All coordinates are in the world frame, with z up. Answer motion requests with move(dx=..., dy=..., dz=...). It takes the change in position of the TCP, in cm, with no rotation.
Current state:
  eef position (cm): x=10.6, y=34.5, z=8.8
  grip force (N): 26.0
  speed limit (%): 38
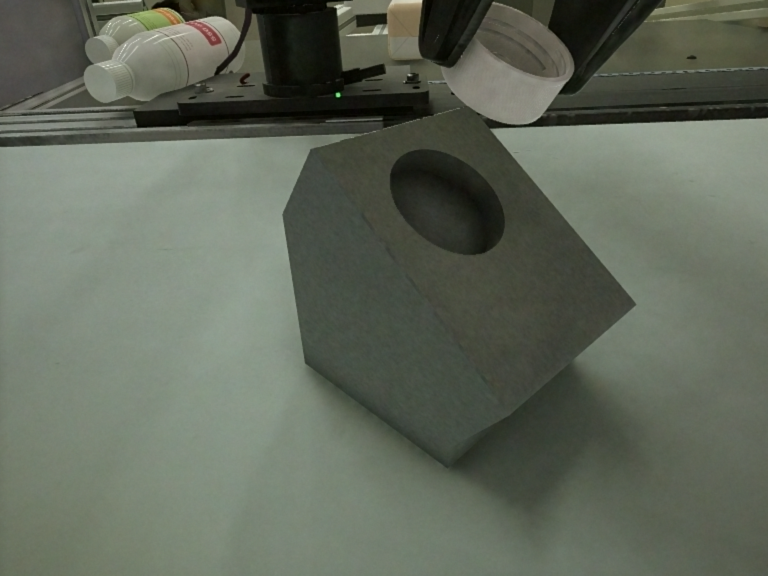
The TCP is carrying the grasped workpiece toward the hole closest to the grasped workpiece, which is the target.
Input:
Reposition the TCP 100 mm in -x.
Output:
move(dx=-10.0, dy=0.0, dz=0.0)
